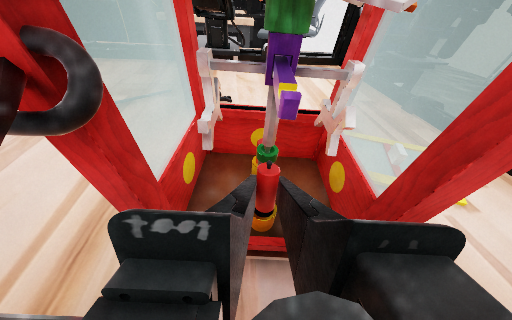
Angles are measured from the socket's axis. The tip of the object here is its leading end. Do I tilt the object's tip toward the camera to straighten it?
No.
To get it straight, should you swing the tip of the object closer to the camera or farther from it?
farther
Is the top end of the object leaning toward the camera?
No
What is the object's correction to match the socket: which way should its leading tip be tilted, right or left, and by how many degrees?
Left, 2 degrees
